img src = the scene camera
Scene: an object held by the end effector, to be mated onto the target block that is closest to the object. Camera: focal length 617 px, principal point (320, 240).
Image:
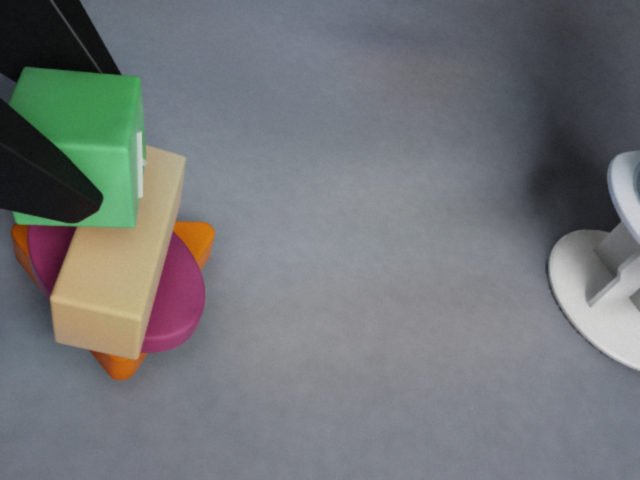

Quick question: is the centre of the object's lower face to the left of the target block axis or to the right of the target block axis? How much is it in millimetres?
9.8 mm left

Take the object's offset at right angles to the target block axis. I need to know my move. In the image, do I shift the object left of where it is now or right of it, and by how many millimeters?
Right of it, 9.8 mm

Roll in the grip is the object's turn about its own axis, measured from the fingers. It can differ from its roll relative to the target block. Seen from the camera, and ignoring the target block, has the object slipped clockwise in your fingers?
No

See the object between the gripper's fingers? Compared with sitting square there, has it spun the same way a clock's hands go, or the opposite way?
It has spun the opposite way to a clock's hands, by 8°.

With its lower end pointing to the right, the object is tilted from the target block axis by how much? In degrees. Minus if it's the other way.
6

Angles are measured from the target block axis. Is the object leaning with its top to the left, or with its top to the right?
Top to the left

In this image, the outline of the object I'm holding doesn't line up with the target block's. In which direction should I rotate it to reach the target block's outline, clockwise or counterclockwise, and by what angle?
Clockwise, 7°.

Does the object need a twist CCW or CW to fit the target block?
It needs a 7° twist CW.

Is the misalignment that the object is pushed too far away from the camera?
Yes

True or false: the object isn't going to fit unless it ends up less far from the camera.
True

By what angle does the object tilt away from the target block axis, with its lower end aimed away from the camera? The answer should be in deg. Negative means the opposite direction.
-5

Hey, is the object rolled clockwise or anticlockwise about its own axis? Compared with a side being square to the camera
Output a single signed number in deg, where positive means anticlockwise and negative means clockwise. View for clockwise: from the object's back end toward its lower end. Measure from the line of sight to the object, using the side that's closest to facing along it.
-16

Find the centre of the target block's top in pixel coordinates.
(125, 216)

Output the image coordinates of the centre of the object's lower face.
(86, 187)

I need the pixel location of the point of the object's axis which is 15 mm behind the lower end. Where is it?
(78, 142)

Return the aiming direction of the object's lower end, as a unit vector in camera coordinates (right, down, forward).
[-0.15, 0.67, 0.73]

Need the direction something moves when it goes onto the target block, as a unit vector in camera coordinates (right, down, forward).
[-0.27, 0.61, 0.75]

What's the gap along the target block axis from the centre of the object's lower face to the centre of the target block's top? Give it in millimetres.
3.7 mm

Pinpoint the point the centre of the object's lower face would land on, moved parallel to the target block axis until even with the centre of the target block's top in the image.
(86, 196)
